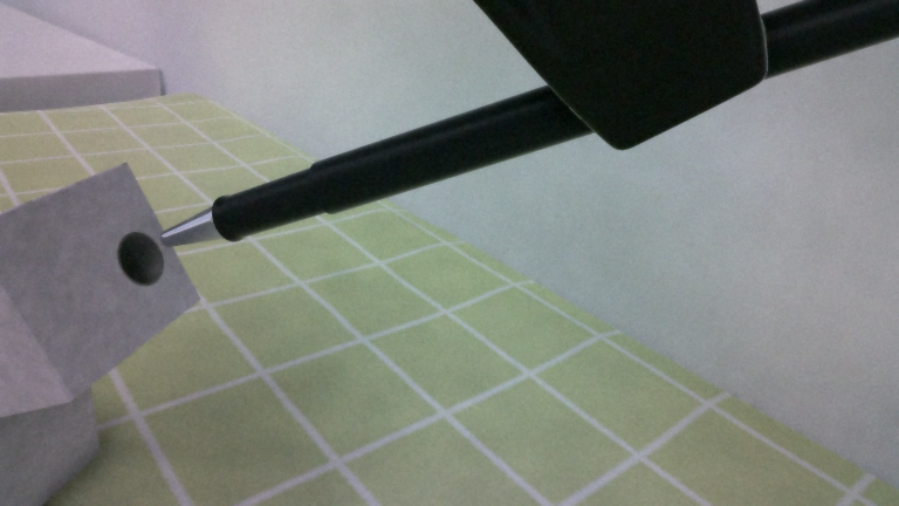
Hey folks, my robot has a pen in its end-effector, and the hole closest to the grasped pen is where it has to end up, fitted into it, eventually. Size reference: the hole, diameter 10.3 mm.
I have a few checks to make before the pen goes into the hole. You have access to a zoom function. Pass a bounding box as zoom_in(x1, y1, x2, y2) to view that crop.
zoom_in(40, 90, 330, 380)
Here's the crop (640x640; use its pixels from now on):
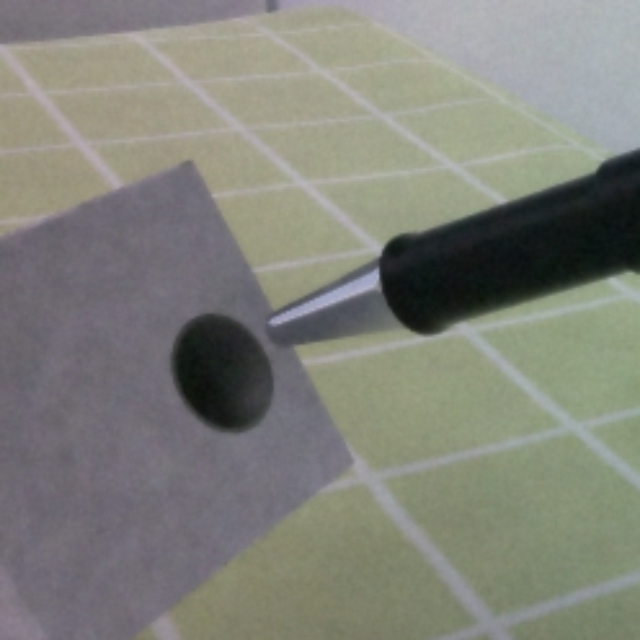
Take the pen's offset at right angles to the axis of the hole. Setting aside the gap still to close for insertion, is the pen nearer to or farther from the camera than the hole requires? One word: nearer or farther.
nearer
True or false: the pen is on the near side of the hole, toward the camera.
True
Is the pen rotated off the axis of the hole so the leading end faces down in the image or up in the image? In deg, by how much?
0 degrees
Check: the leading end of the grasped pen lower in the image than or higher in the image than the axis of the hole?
Higher
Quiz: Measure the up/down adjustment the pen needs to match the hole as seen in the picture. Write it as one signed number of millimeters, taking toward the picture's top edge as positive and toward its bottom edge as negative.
-2.2 mm
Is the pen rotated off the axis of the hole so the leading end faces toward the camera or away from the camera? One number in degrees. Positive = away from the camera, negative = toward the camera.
-1
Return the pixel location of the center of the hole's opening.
[224, 373]
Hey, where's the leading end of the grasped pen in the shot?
[277, 330]
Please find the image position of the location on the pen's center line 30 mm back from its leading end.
[561, 239]
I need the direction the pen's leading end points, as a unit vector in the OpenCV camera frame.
[-0.91, 0.23, 0.36]
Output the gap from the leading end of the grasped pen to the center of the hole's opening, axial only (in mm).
11.6 mm
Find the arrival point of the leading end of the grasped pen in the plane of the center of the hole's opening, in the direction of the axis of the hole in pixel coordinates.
[182, 361]
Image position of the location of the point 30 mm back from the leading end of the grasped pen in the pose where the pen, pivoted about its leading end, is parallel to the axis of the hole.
[557, 238]
